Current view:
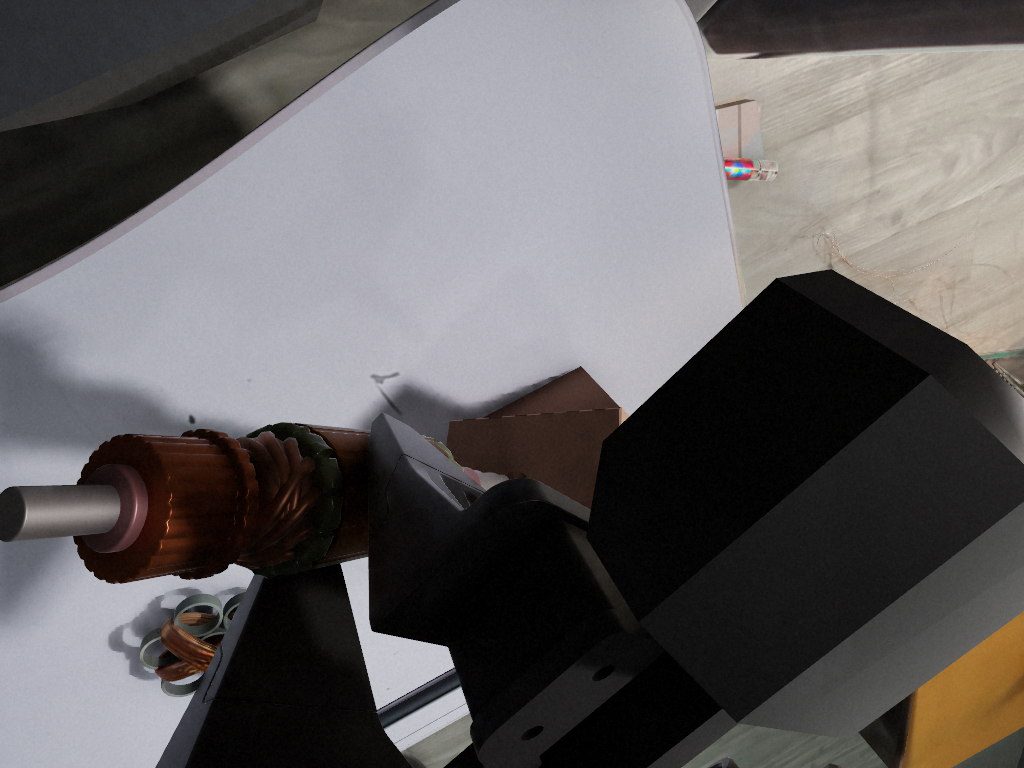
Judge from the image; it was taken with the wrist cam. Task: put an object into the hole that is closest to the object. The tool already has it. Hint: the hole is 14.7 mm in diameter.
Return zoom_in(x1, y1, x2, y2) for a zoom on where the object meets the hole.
zoom_in(460, 420, 560, 520)
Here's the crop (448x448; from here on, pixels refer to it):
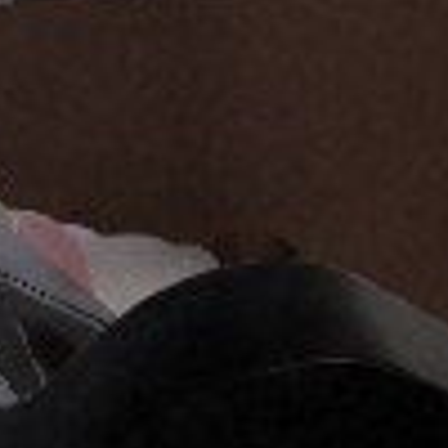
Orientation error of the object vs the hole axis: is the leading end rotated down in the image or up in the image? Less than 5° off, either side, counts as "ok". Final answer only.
up
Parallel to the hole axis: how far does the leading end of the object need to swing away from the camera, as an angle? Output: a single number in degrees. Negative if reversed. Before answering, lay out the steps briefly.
Leading end at [188, 287]
10 mm back along its center line: [141, 290]
If it were straight, that would be at [133, 259]
The difference has a component of 18.5 px toward the camera
At about 9.89 px/mm, that's 18.5 / 9.89 = 1.9 mm
Its rear end leans asin(1.9 / 10) = 11° that way, so its leading end points away from the camera
Answer: -11
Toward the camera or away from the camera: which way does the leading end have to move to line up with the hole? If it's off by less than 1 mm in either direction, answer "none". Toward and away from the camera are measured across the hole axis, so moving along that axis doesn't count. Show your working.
Leading end at [188, 287], hole at [239, 309]
Gap along the axis ≈ 5.4 mm
Pushed straight in, it lands at [216, 302]
Its miss has a component of 24.2 px away from the camera
Scale that way ≈ 9.6 px/mm
Offset = 24.2 / 9.6 = 2.5 mm
Answer: toward
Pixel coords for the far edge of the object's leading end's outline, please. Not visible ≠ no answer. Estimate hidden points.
[151, 270]
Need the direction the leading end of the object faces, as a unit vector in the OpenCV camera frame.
[0.38, 0.13, 0.91]
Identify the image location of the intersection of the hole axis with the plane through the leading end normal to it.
[212, 295]
